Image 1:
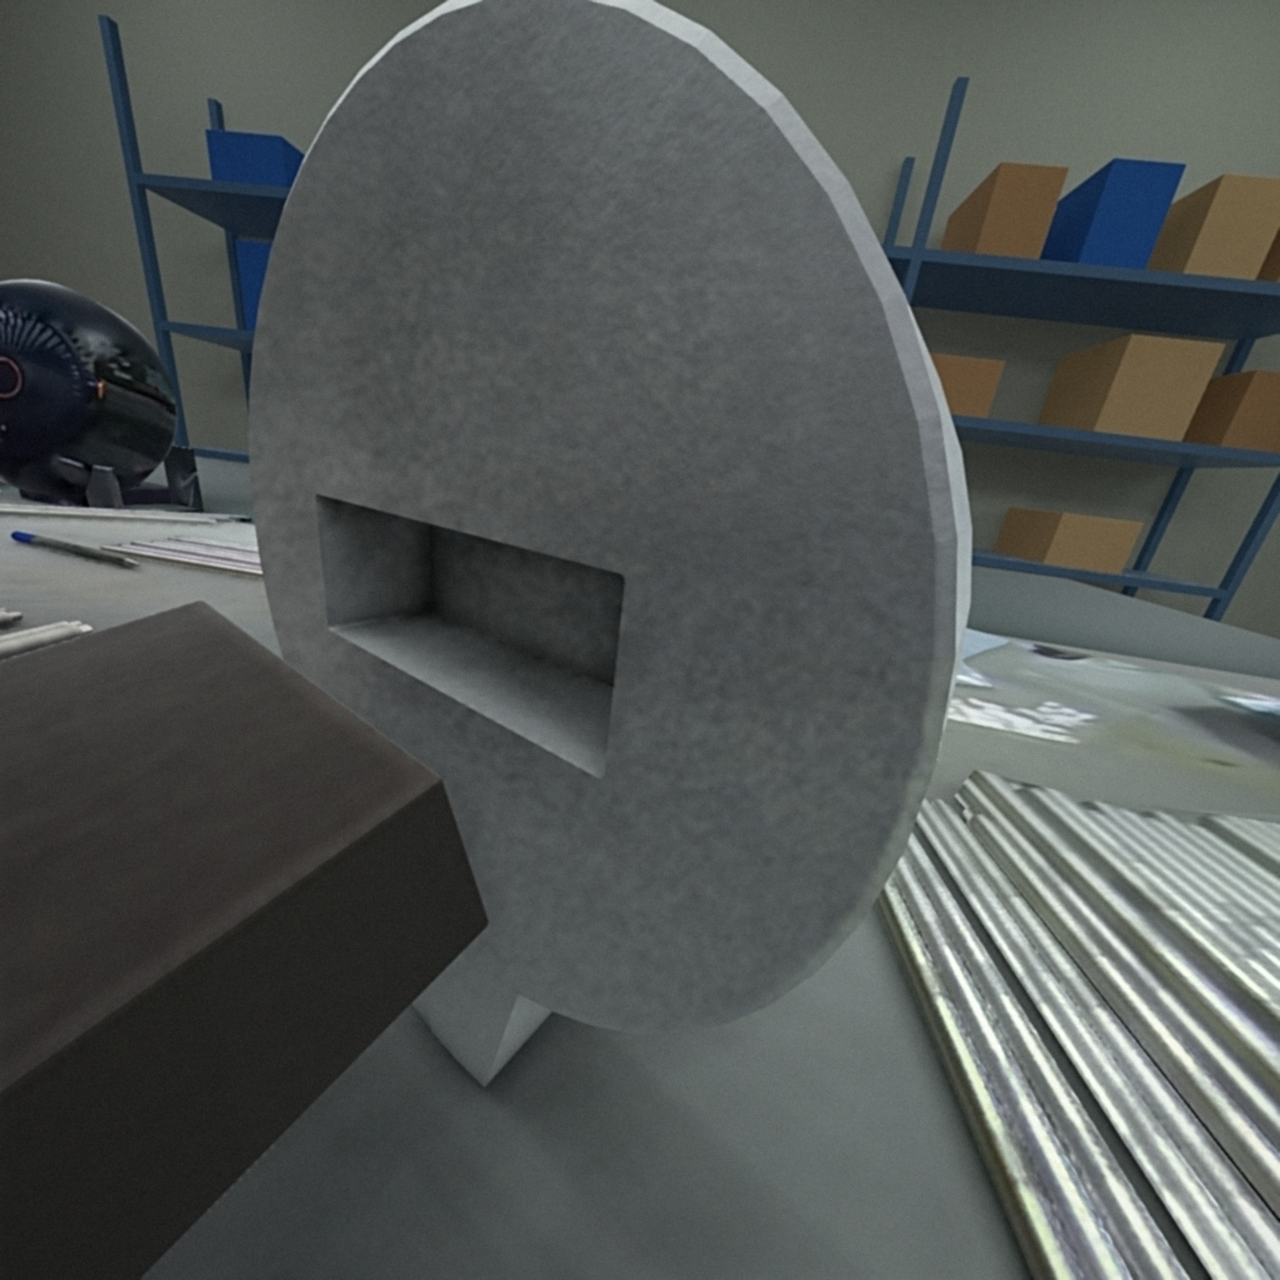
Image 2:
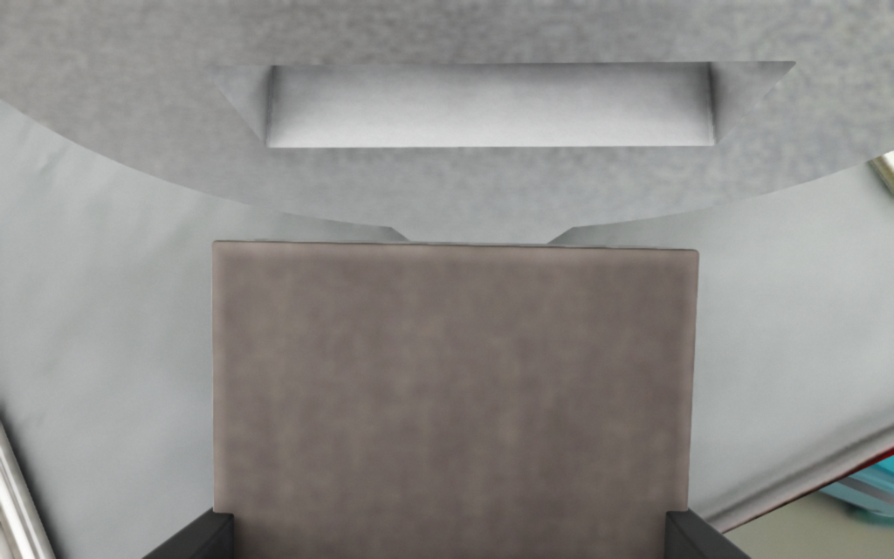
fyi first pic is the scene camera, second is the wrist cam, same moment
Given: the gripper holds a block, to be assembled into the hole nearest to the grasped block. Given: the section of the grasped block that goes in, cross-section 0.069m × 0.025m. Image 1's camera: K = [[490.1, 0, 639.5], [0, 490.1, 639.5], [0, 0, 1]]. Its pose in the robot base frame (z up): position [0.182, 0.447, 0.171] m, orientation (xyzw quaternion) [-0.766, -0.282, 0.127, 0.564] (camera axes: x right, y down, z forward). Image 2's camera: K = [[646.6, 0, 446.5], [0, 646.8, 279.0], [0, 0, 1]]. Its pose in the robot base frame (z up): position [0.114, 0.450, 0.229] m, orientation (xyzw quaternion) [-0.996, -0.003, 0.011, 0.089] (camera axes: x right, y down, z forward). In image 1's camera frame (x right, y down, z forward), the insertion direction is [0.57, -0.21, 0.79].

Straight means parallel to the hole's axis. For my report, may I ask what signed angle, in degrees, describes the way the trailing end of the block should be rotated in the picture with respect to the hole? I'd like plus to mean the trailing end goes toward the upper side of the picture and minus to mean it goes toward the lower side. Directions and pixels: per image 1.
+12.4°
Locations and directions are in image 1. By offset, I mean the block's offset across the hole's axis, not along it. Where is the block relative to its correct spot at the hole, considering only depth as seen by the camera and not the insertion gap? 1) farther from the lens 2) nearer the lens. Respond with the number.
1
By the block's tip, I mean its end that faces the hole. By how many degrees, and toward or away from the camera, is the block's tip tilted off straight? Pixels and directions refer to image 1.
7.3 degrees, toward the camera.
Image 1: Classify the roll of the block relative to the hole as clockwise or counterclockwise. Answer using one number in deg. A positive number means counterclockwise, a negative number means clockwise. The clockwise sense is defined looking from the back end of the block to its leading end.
-0.5
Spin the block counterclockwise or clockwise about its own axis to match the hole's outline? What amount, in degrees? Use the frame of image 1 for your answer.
0.5 degrees counterclockwise
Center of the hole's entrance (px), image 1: (432, 610)
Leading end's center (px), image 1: (323, 734)
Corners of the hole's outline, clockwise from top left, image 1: (314, 493), (625, 574), (603, 781), (328, 629)
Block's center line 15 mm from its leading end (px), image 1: (198, 801)
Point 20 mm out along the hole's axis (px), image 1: (277, 637)
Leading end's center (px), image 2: (454, 243)
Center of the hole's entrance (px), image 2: (491, 111)
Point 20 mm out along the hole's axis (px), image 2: (491, 254)
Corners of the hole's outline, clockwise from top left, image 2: (200, 65), (798, 60), (715, 145), (266, 147)
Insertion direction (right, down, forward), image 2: [0.01, -0.98, 0.18]
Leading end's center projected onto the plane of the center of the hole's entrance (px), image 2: (455, 158)
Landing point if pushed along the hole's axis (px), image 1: (416, 703)
